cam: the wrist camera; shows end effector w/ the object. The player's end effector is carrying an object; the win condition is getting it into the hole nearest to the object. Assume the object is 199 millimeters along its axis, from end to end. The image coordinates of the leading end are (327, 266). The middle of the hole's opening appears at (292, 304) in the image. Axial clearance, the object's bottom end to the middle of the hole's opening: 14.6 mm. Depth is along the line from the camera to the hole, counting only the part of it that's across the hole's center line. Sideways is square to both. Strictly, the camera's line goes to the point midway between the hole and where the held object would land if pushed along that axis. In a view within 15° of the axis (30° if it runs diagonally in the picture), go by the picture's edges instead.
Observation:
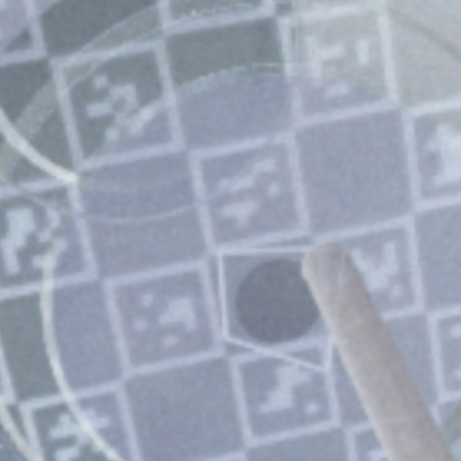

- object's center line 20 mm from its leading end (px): (360, 334)
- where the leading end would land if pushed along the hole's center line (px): (300, 223)
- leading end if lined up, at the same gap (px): (318, 349)
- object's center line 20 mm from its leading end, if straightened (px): (370, 331)
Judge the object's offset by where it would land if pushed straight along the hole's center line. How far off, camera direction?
8.3 mm too close to the camera.
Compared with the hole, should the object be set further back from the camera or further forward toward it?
Further back
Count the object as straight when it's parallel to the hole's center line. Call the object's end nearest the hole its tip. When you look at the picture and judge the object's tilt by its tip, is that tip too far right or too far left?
The tip is too far right.
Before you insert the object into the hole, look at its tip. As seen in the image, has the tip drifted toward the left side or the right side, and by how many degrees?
The right side, 3 degrees
